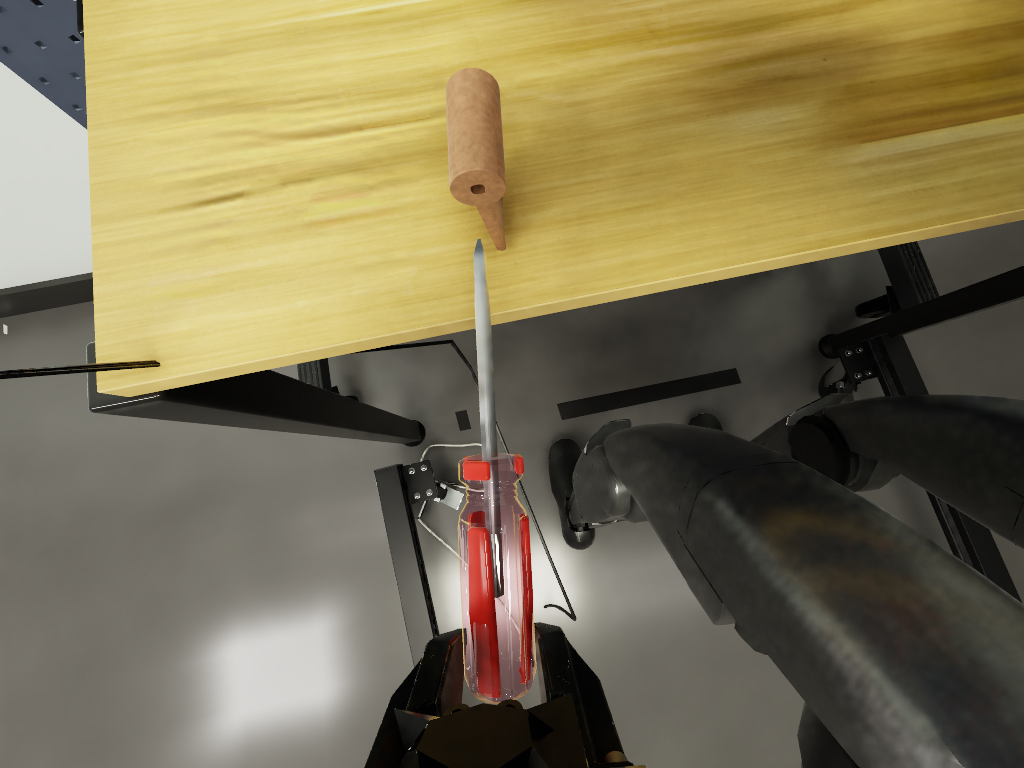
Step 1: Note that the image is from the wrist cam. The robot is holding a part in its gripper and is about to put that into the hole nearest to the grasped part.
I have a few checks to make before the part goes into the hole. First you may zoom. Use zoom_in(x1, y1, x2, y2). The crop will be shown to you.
zoom_in(390, 180, 550, 340)
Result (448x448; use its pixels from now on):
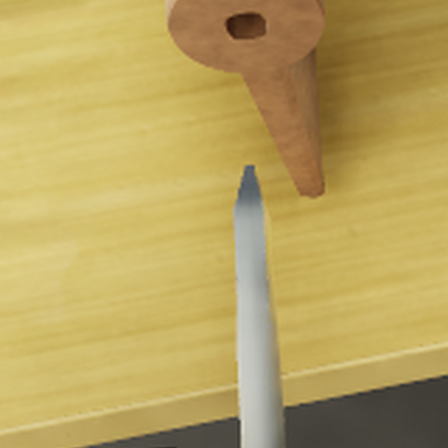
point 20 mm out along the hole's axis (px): (253, 162)
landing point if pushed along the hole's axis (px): (242, 27)
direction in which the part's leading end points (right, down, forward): [-0.05, -1.00, 0.05]

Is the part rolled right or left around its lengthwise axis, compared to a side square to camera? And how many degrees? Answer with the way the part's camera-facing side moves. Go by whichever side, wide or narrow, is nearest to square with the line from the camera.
Can't tell exactly from this view: probably between 16.0° left and 11.0° right. I'd look again from closer, or from another side.
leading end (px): (249, 166)
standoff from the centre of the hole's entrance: 20.6 mm
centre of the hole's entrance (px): (246, 26)

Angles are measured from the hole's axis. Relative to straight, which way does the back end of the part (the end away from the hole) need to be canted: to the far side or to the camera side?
Camera side
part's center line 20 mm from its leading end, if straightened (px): (257, 309)

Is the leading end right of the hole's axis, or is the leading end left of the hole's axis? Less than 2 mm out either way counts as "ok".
ok
